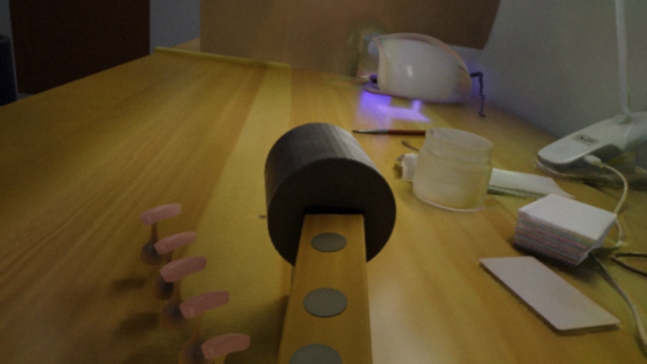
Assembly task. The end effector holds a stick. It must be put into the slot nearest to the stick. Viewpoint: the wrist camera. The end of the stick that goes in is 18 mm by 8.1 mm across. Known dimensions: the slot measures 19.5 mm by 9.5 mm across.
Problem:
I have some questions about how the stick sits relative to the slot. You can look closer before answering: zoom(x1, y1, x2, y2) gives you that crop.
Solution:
zoom(250, 154, 460, 364)
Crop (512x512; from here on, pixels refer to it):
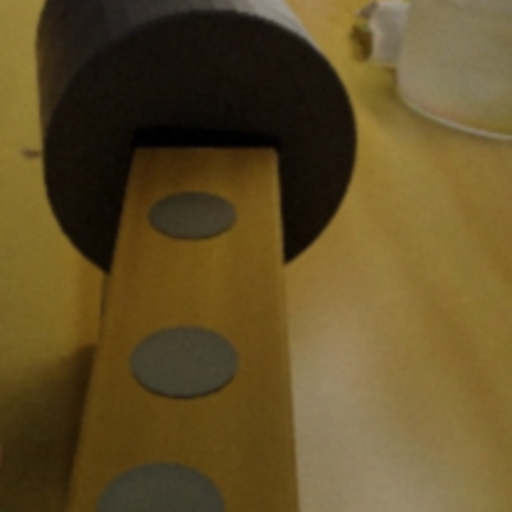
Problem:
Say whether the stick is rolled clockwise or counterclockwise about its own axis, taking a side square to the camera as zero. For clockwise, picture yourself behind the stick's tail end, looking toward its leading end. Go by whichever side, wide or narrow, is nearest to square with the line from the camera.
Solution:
Counterclockwise
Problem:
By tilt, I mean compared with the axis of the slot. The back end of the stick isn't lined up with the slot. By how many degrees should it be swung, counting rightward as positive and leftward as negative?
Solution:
+11°
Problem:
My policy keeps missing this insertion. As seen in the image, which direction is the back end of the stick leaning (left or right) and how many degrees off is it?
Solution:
Left, 11 degrees
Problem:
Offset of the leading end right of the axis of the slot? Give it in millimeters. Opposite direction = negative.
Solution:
0
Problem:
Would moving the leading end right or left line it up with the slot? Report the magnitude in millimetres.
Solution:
0 mm
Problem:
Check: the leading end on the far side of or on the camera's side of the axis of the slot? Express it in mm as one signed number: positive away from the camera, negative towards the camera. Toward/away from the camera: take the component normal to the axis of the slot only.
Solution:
0
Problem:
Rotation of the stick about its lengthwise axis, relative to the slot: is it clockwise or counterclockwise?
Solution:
Counterclockwise
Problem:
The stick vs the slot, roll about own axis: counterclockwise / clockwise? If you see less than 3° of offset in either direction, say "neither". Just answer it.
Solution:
Counterclockwise
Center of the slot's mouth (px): (203, 162)
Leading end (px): (205, 172)
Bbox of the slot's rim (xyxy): [124, 123, 282, 198]
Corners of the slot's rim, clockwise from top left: (133, 123), (282, 133), (270, 198), (124, 190)
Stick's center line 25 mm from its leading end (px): (197, 288)
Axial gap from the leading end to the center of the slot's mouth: 2 mm
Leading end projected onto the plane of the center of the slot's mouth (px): (202, 164)
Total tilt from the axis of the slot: 11°
